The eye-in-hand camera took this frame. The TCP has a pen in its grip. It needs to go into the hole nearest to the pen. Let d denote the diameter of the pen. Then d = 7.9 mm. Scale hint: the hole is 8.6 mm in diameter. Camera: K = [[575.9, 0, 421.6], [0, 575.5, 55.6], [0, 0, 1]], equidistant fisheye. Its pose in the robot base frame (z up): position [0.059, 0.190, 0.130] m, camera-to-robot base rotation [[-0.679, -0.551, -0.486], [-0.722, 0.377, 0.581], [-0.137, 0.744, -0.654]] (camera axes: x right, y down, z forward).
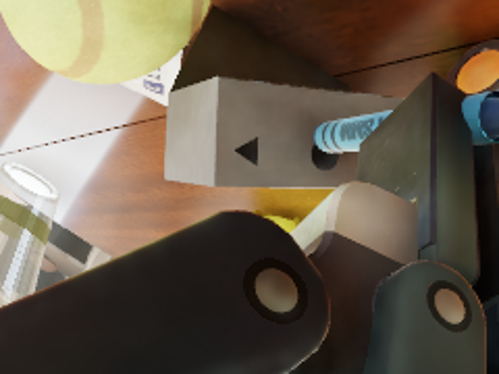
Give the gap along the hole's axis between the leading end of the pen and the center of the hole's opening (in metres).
0.0035 m

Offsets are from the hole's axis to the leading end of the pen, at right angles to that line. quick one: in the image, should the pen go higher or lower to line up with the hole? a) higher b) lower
b

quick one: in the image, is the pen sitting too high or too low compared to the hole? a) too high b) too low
a

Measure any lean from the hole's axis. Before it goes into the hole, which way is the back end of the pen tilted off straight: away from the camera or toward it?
The back end is tilted 11° toward the camera.

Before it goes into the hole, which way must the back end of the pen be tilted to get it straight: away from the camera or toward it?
The back end must be tilted 11° away from the camera.

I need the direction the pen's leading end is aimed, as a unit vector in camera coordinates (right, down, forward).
[-0.50, 0.17, 0.85]

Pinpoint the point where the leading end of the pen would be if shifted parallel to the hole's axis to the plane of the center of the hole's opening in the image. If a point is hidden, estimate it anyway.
[319, 137]

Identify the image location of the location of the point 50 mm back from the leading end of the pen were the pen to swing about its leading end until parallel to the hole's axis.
[463, 127]

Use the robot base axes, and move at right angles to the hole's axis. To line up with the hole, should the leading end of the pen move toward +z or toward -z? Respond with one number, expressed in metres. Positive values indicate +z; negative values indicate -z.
0.0030

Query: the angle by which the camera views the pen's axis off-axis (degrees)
21°

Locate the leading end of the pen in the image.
[326, 137]

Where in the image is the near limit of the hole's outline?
[311, 155]

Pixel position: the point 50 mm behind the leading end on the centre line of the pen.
[422, 126]

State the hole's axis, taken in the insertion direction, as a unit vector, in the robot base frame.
[0.00, 0.96, -0.28]

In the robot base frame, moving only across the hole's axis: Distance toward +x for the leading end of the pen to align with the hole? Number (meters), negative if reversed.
-0.0035

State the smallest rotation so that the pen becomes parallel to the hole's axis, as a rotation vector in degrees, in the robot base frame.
[5, -3, -9]

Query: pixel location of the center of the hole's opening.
[325, 154]

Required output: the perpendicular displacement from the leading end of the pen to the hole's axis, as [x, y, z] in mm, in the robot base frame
[-3.5, 0.9, 3.0]
